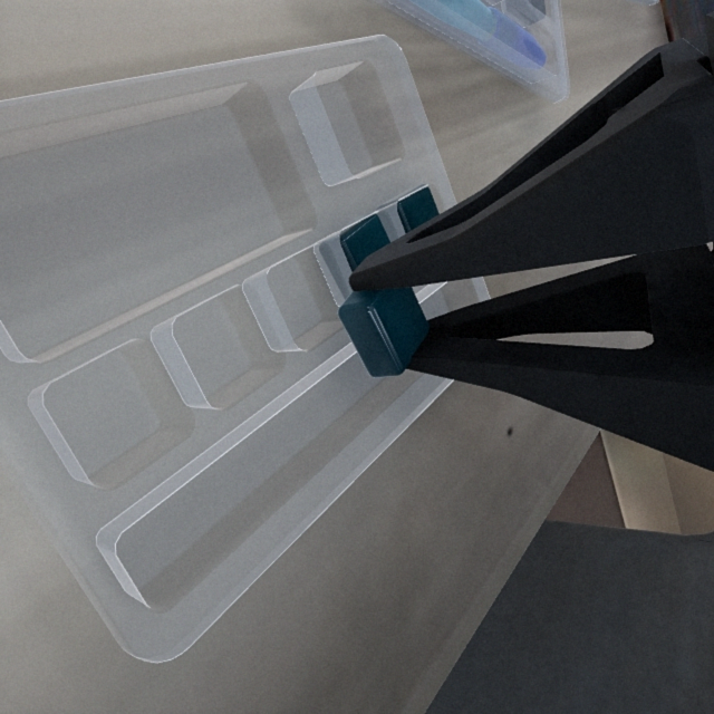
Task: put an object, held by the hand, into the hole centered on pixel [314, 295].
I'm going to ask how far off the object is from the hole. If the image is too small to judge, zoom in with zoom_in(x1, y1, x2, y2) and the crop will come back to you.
zoom_in(210, 170, 510, 470)
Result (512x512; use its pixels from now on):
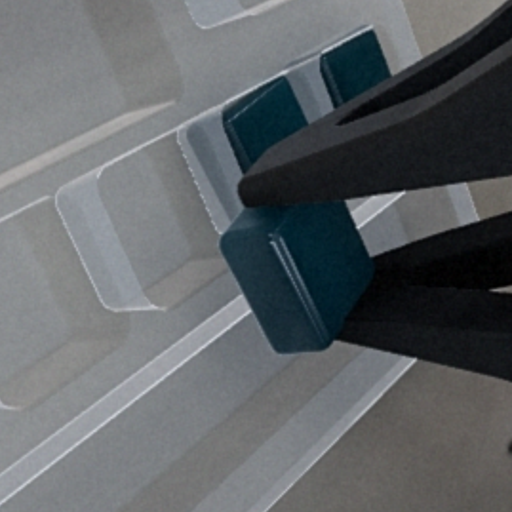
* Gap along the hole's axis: 1.1 cm
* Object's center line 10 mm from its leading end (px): (330, 252)
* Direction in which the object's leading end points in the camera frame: [-0.80, 0.10, 0.59]
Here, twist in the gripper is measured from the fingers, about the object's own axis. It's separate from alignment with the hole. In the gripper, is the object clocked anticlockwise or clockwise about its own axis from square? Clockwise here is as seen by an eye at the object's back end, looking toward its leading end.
Anticlockwise
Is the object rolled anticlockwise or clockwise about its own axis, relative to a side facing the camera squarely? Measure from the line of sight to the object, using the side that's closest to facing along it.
Anticlockwise
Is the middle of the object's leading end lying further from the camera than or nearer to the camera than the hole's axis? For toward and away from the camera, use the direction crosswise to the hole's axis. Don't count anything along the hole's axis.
Further
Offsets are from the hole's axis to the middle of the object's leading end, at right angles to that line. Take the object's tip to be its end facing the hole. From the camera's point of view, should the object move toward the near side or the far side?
Toward the near side.
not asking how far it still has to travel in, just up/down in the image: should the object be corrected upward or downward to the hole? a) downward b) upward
b
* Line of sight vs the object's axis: 55°
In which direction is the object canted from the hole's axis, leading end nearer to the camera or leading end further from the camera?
Nearer
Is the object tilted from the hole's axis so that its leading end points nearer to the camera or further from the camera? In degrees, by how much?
Nearer, 8°
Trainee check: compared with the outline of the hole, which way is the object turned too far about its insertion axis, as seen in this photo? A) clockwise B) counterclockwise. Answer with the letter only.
B
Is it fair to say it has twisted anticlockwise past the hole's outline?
Yes
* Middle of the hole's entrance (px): (178, 214)
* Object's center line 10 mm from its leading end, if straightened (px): (324, 252)
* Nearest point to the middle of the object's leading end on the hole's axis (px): (232, 201)
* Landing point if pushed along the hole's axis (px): (217, 272)
